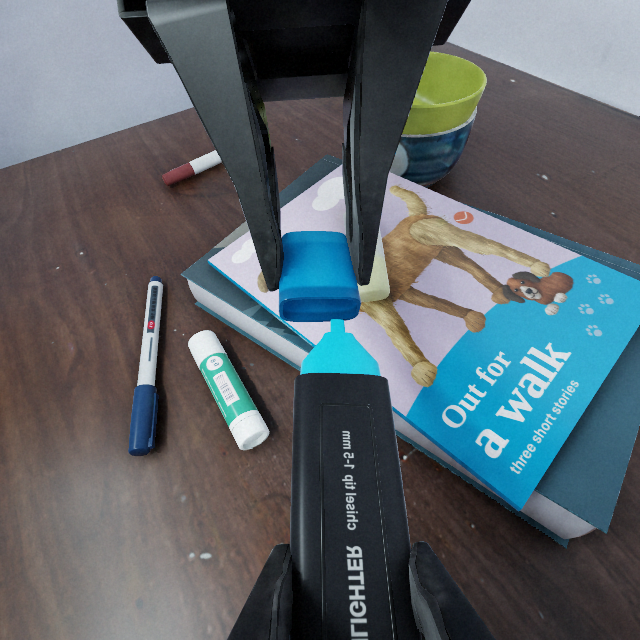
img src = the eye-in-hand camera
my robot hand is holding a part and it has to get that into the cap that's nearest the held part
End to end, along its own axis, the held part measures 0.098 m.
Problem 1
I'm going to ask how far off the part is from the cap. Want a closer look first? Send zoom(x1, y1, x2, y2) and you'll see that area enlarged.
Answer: zoom(260, 260, 450, 450)
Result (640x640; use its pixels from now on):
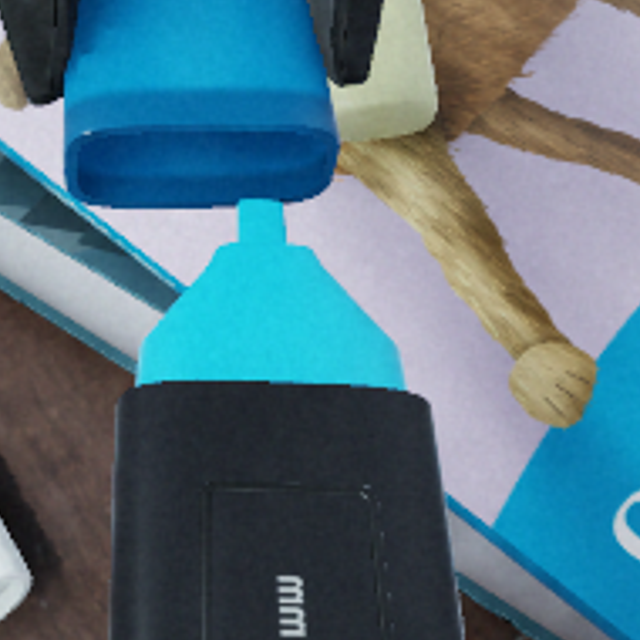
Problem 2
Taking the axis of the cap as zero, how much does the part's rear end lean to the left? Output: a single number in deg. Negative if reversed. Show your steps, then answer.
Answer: Leading end at [259, 201]
30 mm back along its center line: [274, 471]
If it were straight, that would be at [294, 484]
The difference has a component of 19.0 px to the left
At about 11.8 px/mm, that's 19.0 / 11.8 = 1.6 mm
Its rear end leans asin(1.6 / 30) = 3° that way, so its leading end points to the right
Answer: 3
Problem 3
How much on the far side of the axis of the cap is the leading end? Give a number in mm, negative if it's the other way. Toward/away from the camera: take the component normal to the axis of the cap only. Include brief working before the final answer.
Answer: Leading end at [259, 201], cap at [201, 168]
Gap along the axis ≈ 1.9 mm
Pushed straight in, it lands at [257, 186]
Its miss has a component of 24.2 px further from the camera
Scale that way ≈ 6.06 px/mm
Offset = 24.2 / 6.06 = 4.0 mm
Answer: 4.0
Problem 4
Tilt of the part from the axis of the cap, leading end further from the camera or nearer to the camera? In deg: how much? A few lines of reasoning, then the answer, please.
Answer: If it were straight, the part would be seen about 54° from end-on
It's seen about 49° from end-on
Its rear end leans 54 - 49 = 5° nearer to the camera, so its leading end points further from the camera
Answer: Further, 5°
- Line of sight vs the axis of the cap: 53°
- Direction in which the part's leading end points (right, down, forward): [-0.01, -0.76, 0.65]
